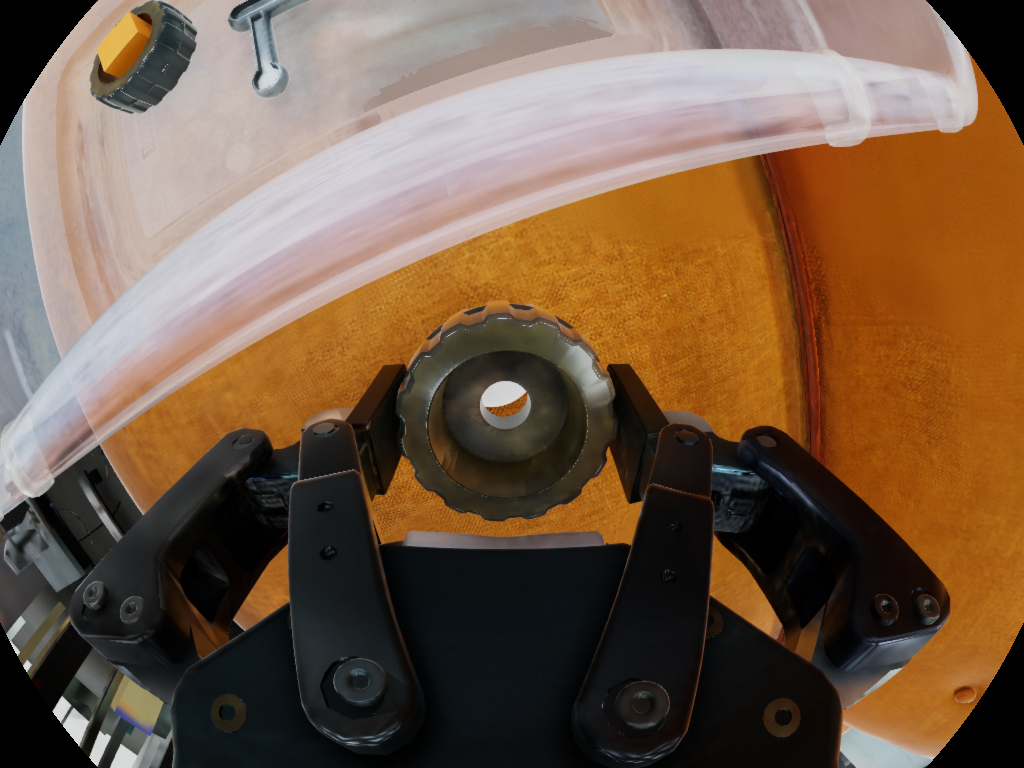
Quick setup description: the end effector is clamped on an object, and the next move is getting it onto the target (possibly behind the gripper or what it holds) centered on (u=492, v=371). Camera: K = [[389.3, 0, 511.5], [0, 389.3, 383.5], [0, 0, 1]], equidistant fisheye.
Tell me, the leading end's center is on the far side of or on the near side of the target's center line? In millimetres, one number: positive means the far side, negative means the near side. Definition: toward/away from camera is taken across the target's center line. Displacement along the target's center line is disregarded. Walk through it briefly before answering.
Leading end at (504, 394), target at (492, 371)
Gap along the axis ≈ 2.6 mm
Pushed straight on, it lands at (503, 391)
Its miss has a component of 21.5 px to the far side
Scale that way ≈ 2.87 px/mm
Offset = 21.5 / 2.87 = 7.5 mm
Answer: +7.5
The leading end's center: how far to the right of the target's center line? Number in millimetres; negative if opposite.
+2.7
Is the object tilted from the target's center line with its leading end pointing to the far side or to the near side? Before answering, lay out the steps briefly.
If it were straight, the object would be seen about 20° from end-on
It's seen about 17° from end-on
Its rear end leans 20 - 17 = 3° to the near side, so its leading end points to the far side
Answer: Far side
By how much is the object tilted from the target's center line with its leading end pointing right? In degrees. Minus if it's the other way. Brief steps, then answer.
Leading end at (504, 394)
30 mm back along its center line: (507, 427)
If it were straight, that would be at (511, 433)
The difference has a component of 2.9 px left
At about 3.92 px/mm, that's 2.9 / 3.92 = 0.7 mm
Its rear end leans asin(0.7 / 30) = 1° that way, so its leading end points right
Answer: +1
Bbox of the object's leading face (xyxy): [412, 300, 595, 475]
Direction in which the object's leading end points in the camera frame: [-0.05, -0.26, 0.96]
